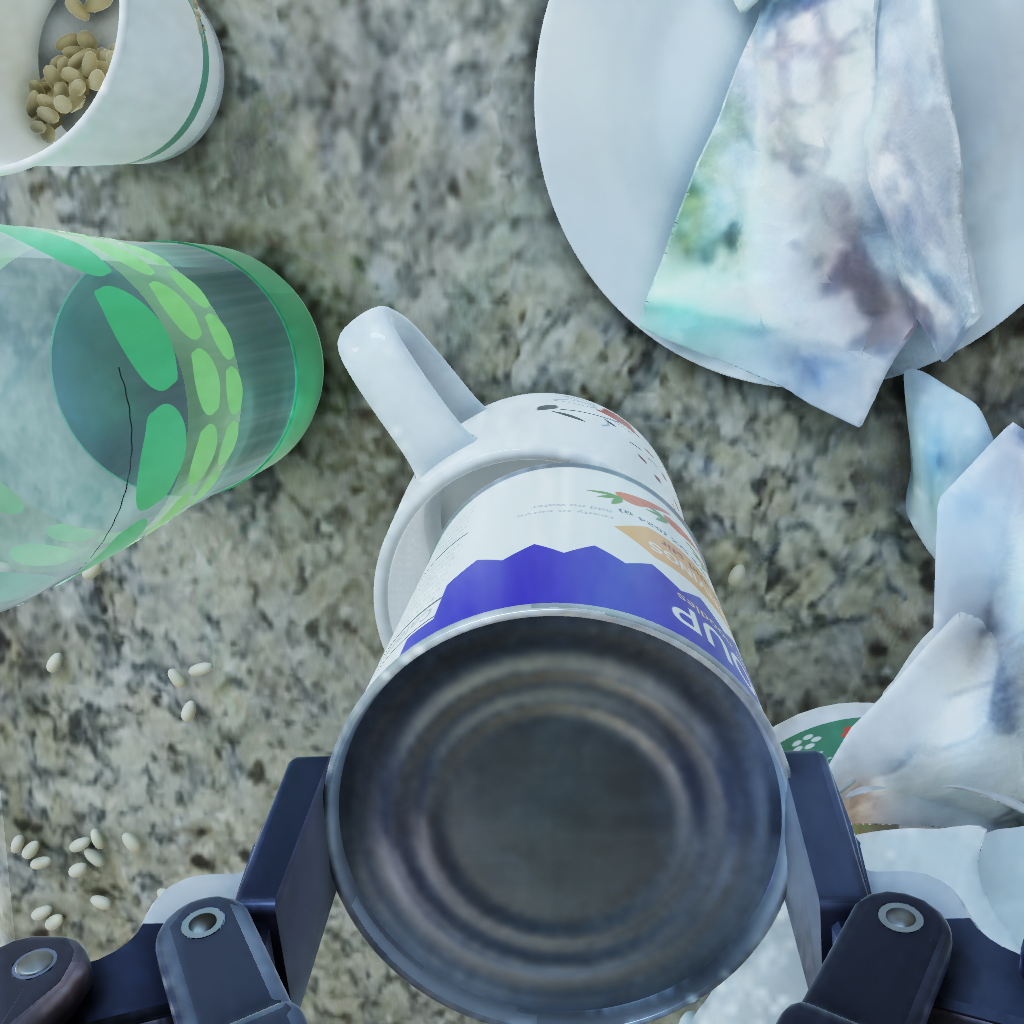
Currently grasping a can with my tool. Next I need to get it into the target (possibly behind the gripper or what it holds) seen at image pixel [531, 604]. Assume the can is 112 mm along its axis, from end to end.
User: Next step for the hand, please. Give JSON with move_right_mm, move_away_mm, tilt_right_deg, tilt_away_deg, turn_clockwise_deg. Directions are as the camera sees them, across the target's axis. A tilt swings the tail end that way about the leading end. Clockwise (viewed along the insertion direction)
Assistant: {"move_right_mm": -9.3, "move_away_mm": 6.2, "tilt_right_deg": 0, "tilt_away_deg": -1, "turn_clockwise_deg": 0}
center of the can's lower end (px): [565, 602]
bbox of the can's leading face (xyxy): [424, 462, 710, 734]
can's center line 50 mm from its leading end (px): [562, 678]
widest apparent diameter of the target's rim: 296 px
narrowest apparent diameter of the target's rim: 279 px
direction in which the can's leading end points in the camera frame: [0.06, -0.24, 0.97]
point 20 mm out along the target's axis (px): [527, 629]
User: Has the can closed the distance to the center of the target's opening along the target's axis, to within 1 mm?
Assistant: no
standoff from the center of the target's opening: 13.7 mm
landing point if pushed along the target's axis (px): [566, 587]
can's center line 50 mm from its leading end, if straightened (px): [561, 675]
